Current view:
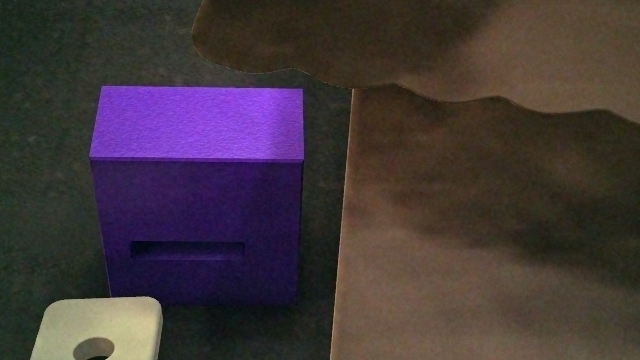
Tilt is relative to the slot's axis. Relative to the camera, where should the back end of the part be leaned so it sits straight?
Away from the camera
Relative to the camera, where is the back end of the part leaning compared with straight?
Toward the camera
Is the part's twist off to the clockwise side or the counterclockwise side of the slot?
counterclockwise
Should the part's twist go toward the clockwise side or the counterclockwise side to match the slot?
clockwise
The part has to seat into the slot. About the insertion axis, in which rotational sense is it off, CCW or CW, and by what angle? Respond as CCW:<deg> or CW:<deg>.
CCW:4
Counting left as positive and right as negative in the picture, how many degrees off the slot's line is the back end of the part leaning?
2°
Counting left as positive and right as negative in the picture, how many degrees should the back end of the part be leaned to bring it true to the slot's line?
-2°
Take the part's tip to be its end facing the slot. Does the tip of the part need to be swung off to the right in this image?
No.
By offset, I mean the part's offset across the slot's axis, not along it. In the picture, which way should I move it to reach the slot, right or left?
right
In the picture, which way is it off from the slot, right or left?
left
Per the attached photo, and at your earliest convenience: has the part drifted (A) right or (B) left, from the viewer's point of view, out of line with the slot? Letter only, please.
B
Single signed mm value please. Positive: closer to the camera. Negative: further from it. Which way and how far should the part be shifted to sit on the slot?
6
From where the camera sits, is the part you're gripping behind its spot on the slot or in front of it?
Behind
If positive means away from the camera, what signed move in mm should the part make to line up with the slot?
-6 mm
